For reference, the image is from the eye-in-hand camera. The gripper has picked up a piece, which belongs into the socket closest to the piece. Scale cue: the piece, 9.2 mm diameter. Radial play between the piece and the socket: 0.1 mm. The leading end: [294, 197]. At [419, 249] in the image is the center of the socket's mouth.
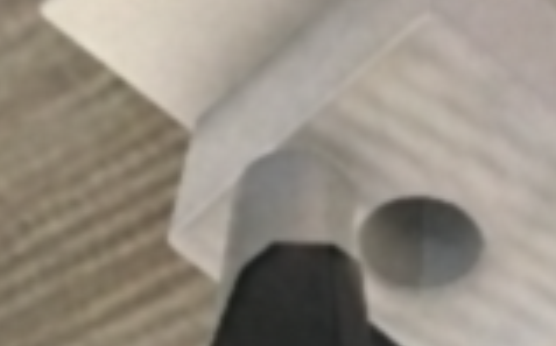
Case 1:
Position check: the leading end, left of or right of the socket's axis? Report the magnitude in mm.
9.9 mm left
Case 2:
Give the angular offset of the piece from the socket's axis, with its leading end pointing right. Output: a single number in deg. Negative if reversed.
-2
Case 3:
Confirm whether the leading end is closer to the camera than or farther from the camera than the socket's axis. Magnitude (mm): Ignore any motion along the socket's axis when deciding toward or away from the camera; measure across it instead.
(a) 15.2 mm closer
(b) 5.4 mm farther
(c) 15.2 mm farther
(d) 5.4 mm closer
d
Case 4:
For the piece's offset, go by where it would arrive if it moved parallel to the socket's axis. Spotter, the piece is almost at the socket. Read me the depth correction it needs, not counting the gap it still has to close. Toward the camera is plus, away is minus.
-5.4 mm
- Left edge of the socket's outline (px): [357, 242]
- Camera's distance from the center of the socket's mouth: 13.6 cm
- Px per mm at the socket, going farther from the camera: 9.9
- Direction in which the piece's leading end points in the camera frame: [0.09, -0.51, 0.86]
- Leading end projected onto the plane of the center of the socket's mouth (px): [296, 181]
